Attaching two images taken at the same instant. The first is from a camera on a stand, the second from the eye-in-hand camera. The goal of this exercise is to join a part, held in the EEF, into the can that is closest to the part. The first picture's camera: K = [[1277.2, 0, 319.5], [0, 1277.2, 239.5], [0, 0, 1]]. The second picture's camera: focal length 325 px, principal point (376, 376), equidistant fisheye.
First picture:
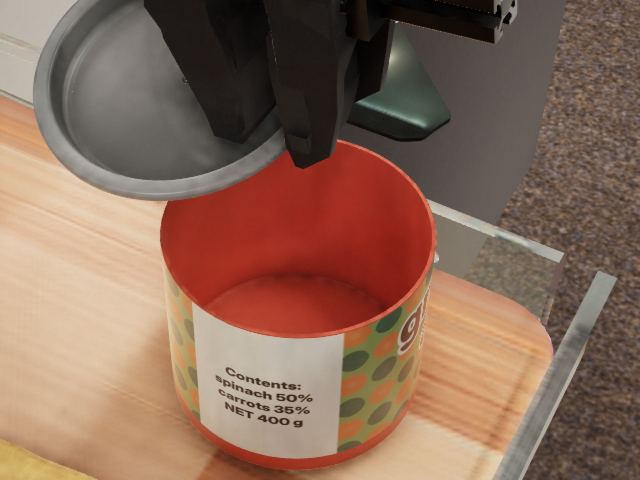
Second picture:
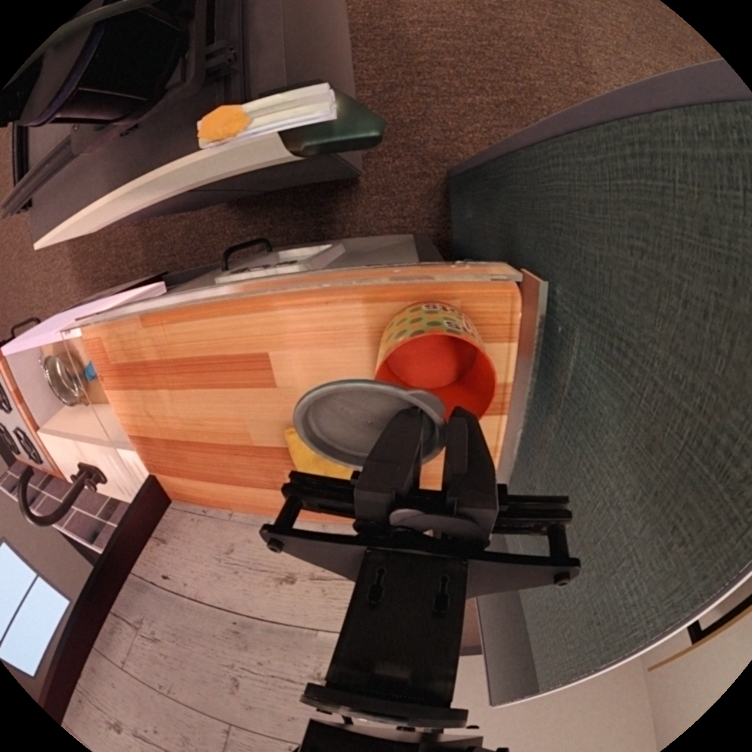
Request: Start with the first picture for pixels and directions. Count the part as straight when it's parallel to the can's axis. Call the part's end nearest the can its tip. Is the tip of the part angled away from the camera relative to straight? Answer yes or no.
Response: yes
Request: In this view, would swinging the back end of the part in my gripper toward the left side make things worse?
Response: Yes
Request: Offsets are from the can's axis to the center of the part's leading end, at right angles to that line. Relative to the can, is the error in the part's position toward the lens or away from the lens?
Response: Away from the lens
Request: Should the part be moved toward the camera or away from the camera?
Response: toward the camera
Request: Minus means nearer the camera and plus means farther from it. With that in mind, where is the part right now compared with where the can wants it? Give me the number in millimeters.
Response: +17.7 mm
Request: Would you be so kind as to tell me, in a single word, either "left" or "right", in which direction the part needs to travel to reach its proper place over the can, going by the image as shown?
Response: right
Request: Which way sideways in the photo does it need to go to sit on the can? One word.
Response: right
